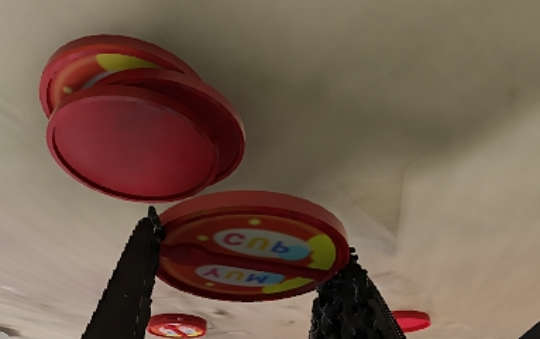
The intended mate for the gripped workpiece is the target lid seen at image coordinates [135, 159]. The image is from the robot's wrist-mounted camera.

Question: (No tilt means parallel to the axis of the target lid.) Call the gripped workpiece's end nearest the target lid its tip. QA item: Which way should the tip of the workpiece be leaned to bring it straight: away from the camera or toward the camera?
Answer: The tip should be leaned 3° toward the camera.

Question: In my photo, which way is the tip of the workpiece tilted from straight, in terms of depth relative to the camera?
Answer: Away from the camera

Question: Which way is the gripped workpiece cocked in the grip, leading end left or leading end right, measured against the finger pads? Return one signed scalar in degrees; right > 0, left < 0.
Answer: -2

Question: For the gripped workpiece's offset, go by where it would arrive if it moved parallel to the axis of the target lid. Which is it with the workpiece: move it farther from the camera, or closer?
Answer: Move it farther from the camera, 10.9 mm.

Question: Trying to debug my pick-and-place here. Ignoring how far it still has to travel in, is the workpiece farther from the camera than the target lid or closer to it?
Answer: Closer

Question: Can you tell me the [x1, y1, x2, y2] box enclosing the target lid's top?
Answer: [46, 95, 218, 202]

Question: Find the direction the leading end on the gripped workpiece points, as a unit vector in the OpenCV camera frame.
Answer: [0.00, -0.85, 0.53]

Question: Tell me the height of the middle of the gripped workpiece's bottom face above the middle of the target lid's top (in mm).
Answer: 32.5 mm

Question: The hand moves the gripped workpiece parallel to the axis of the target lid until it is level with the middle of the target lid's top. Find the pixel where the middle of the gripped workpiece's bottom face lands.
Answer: [247, 149]
